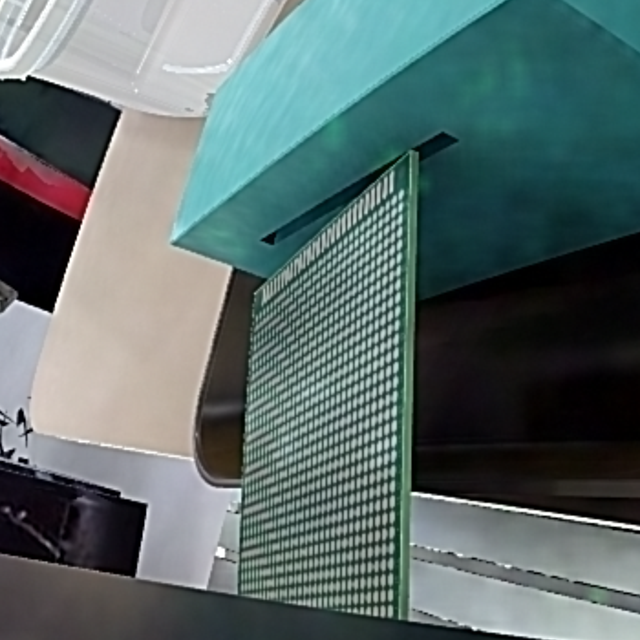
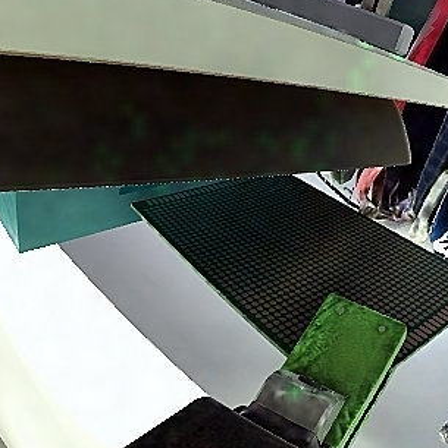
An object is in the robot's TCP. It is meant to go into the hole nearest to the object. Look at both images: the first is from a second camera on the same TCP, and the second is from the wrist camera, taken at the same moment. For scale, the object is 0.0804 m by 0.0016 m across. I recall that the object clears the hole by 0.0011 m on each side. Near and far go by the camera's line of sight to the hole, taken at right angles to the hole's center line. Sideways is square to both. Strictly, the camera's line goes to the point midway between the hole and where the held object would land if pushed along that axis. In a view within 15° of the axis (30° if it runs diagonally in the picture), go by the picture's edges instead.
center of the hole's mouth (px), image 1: (342, 197)
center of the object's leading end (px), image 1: (322, 232)
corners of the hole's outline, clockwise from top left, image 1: (259, 240), (442, 131), (459, 140), (273, 245)
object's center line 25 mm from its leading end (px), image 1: (316, 340)
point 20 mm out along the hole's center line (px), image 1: (322, 280)
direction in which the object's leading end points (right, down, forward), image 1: [0.01, -0.99, 0.17]
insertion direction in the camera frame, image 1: [0.18, -0.97, 0.13]
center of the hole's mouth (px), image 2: (197, 173)
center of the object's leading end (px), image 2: (211, 185)
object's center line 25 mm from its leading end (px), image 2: (244, 208)
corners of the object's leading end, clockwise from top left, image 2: (130, 203), (279, 167), (279, 170), (130, 206)
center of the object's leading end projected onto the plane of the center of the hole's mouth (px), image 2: (199, 176)
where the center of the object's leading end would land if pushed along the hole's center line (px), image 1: (331, 196)

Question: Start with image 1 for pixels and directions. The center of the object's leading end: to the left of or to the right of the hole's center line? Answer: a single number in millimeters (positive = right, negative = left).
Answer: -2

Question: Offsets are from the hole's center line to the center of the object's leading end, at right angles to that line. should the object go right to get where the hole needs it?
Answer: yes

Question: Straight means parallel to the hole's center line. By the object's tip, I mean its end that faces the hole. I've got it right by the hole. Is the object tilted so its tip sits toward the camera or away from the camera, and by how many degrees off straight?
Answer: Tip away from the camera, 4°

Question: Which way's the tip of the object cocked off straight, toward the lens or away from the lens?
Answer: Away

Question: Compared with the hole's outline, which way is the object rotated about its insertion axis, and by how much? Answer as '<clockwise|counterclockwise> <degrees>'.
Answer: counterclockwise 4

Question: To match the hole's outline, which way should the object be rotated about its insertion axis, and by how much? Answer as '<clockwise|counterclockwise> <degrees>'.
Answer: clockwise 4

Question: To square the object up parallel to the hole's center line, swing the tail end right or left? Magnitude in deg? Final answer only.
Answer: 9 degrees left

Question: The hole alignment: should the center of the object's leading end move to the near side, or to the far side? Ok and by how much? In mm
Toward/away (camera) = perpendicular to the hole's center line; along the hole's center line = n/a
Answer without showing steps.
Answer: 1 mm to the near side

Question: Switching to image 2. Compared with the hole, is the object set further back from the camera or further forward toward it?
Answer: Further back

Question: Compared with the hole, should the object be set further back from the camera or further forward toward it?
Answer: Further forward

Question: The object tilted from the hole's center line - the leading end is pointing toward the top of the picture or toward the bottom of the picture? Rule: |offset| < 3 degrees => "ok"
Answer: ok
